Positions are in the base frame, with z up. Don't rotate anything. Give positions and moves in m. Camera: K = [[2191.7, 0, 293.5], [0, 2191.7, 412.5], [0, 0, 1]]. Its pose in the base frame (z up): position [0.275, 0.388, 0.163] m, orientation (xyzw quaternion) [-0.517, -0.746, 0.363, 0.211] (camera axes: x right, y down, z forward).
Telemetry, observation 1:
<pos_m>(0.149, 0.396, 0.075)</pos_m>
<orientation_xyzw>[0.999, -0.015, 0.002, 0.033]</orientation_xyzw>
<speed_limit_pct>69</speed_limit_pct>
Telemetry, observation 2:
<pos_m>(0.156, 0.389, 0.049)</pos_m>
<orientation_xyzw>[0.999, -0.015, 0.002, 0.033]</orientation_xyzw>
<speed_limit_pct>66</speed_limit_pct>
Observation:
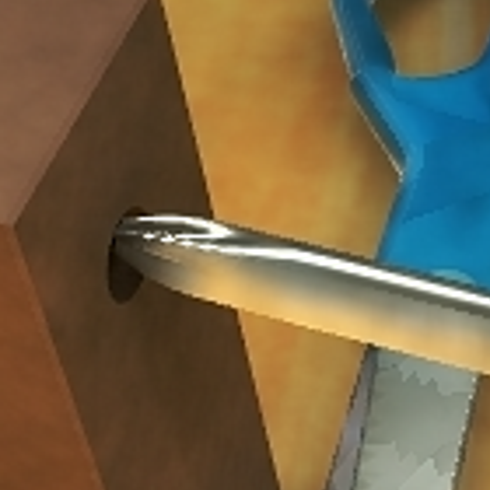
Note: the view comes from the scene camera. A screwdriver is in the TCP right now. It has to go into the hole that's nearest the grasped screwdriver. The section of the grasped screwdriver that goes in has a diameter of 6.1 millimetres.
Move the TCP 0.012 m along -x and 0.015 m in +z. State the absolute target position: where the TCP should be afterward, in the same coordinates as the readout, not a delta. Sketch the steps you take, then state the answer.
Now at (0.156, 0.389, 0.049)
Move by (-0.012, 0.000, 0.015)
x: 0.156 - 0.012 = 0.144
y: 0.389 + 0.000 = 0.389
z: 0.049 + 0.015 = 0.064
So: (0.144, 0.389, 0.064)

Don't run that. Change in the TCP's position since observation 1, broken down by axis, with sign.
(0.007, -0.007, -0.026)

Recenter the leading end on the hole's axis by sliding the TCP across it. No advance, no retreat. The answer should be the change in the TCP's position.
(-0.003, 0.000, -0.004)

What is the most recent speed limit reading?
66%
